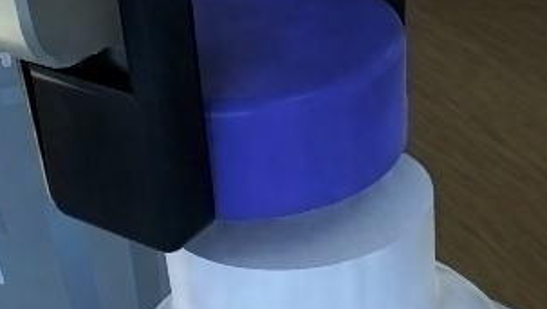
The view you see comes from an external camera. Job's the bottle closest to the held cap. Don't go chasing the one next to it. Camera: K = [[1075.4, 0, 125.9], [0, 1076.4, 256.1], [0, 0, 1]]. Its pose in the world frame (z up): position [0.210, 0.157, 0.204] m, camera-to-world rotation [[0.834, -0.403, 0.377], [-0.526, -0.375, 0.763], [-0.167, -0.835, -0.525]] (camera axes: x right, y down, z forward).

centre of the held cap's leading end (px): (248, 136)
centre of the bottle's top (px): (292, 193)
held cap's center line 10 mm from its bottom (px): (244, 67)
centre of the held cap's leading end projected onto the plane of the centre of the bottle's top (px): (254, 183)
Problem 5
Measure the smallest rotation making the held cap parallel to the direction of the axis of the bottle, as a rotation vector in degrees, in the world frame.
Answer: [-5, 0, 0]
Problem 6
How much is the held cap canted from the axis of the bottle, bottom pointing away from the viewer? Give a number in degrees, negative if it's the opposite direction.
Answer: 4
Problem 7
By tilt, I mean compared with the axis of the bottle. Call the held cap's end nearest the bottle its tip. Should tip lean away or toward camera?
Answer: toward
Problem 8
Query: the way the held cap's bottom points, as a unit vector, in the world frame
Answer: [0.00, 0.09, -1.00]
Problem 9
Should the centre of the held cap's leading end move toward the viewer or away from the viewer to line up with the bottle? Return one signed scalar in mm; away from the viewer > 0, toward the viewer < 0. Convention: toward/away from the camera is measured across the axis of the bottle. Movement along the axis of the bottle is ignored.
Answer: -4
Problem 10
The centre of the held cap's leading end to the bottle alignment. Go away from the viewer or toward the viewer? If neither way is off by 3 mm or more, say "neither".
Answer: toward
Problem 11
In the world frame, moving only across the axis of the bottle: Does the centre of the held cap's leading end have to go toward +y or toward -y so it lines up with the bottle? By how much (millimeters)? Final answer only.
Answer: -y, 6 mm
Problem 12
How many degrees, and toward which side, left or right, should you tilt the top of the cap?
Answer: 3 degrees, left
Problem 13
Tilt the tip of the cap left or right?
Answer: Right
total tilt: 5°
